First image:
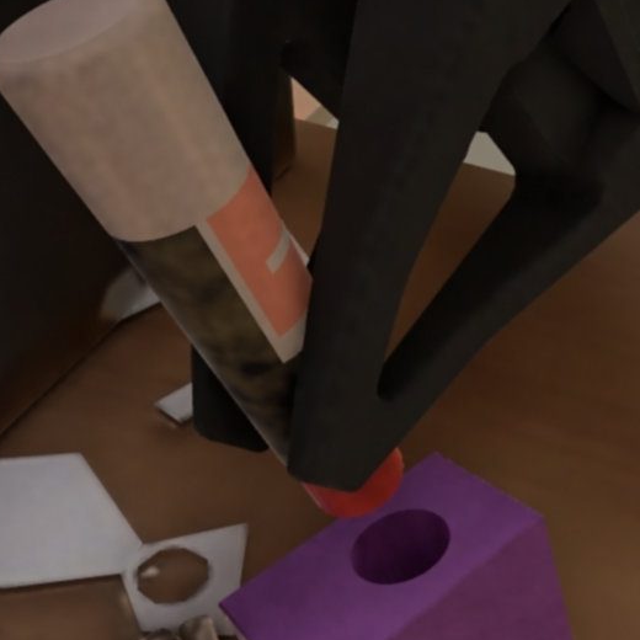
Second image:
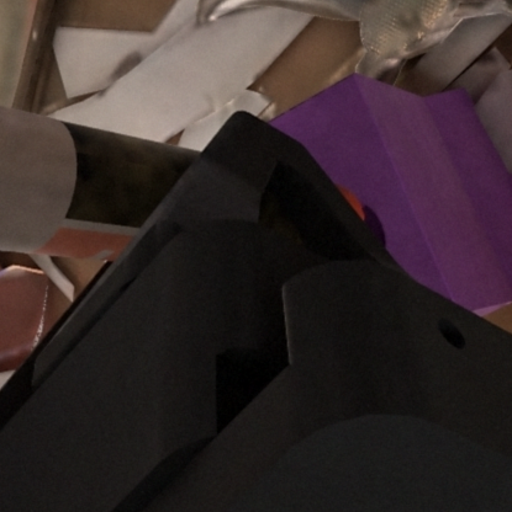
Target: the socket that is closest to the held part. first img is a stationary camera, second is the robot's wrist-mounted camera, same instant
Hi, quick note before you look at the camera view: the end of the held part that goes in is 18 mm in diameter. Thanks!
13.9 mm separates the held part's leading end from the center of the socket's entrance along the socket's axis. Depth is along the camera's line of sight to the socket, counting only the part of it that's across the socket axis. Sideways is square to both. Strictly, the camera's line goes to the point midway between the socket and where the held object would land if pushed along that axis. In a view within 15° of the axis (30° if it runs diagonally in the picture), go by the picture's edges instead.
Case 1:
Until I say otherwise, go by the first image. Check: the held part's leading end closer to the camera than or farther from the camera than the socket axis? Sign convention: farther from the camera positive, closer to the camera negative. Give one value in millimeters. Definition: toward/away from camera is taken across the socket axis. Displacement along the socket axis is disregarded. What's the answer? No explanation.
4.6

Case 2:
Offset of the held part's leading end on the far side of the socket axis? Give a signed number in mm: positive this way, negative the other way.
4.6

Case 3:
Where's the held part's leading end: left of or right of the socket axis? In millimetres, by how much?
left, 2.4 mm

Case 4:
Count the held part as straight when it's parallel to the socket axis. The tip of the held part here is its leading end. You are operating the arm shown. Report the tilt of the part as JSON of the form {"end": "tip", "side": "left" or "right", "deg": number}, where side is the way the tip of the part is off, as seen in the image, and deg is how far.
{"end": "tip", "side": "right", "deg": 7}

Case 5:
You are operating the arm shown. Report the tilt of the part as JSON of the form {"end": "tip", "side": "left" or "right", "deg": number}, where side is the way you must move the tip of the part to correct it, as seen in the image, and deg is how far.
{"end": "tip", "side": "left", "deg": 7}

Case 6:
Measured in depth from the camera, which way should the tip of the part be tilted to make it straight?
Toward the camera

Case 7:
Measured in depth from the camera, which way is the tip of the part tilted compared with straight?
Away from the camera

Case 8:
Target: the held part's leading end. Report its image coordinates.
(359, 479)

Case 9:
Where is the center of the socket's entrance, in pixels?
(400, 544)

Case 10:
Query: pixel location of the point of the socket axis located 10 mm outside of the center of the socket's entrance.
(384, 504)

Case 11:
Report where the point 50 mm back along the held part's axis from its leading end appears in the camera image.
(224, 266)

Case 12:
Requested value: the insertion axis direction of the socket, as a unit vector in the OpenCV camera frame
[0.21, 0.80, 0.56]

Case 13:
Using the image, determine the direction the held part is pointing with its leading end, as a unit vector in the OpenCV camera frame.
[0.23, 0.61, 0.76]

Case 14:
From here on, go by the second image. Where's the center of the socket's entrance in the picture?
(341, 244)

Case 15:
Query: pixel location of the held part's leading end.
(331, 230)

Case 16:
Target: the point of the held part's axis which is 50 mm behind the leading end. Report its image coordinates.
(107, 195)

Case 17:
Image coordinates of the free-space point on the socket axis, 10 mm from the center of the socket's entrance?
(319, 245)

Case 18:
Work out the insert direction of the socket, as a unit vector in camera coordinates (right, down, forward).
[0.39, 0.17, 0.91]

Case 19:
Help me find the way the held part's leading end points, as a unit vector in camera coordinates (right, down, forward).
[0.61, 0.24, 0.76]

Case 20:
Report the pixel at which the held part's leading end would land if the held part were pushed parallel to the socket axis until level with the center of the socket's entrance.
(362, 230)

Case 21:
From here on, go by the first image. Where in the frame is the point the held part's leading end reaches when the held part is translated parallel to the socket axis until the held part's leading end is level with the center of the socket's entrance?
(382, 534)

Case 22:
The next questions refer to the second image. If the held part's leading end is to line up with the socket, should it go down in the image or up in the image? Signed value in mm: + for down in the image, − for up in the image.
2.7
